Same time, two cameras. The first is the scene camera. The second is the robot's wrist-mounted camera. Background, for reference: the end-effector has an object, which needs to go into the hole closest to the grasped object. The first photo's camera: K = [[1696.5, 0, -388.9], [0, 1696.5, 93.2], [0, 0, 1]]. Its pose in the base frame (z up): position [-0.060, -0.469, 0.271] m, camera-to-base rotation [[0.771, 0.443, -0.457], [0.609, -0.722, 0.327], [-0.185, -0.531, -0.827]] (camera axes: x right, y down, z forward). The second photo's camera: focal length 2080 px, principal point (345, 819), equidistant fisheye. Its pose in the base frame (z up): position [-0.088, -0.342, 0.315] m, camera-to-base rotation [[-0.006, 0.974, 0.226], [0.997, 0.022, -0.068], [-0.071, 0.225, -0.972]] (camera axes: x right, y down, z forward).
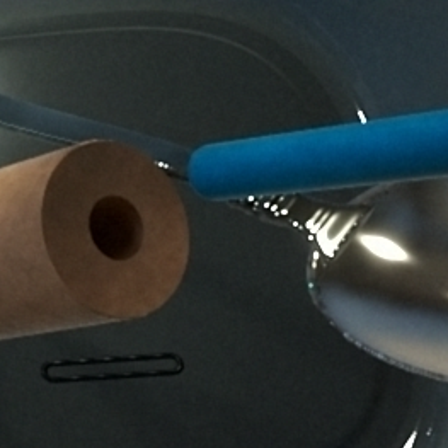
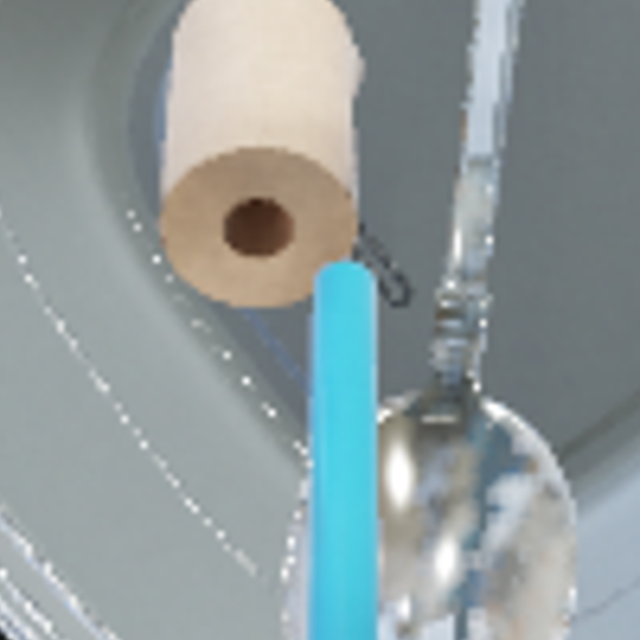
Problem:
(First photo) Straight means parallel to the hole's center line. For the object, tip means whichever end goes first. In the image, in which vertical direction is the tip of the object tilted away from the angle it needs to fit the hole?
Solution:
Up
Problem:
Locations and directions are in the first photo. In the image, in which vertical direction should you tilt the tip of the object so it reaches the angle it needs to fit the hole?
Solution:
Down
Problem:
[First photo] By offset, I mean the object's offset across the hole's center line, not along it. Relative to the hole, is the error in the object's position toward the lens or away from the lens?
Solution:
Away from the lens
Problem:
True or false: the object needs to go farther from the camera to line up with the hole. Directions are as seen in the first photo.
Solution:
False
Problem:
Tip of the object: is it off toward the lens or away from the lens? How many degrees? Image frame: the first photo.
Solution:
Toward the lens, 2°
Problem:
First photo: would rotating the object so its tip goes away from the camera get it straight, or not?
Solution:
yes
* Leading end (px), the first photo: (205, 173)
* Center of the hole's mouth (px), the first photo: (116, 227)
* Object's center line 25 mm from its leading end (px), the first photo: (365, 153)
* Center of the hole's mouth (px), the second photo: (258, 228)
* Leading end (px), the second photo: (344, 280)
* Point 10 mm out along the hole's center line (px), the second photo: (257, 276)
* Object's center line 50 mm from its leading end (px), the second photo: (343, 606)
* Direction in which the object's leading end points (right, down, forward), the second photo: [0.00, -0.82, 0.57]
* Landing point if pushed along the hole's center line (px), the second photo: (343, 241)
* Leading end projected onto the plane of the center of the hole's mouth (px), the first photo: (163, 184)
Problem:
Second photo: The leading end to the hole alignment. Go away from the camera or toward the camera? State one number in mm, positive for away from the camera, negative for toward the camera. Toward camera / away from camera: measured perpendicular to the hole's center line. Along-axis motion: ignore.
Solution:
-2.1
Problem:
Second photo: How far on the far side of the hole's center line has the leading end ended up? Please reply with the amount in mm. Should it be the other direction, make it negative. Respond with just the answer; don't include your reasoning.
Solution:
2.1
